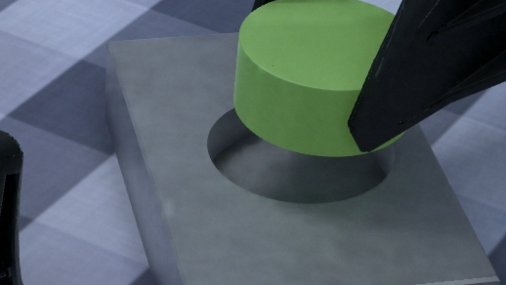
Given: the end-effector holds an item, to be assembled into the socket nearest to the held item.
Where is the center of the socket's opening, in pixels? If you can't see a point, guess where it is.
(301, 147)

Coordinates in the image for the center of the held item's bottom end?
(322, 106)

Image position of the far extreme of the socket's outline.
(306, 96)

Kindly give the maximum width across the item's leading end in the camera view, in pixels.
179 px

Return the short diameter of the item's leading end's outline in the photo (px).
97 px

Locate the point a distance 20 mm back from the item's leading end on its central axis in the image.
(329, 45)

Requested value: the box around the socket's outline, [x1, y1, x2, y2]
[207, 95, 394, 203]

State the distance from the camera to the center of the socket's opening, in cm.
57.3 cm

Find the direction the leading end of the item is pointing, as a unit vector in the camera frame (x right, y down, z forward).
[-0.09, 0.83, 0.55]

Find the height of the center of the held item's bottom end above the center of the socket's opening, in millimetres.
18 mm

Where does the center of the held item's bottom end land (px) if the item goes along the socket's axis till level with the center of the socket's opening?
(317, 160)

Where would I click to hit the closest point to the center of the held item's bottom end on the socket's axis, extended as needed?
(305, 93)

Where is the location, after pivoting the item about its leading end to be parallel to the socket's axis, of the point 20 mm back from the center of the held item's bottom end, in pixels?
(328, 45)

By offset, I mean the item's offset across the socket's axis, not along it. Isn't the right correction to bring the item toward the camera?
No

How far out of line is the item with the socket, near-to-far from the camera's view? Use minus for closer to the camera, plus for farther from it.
-6 mm
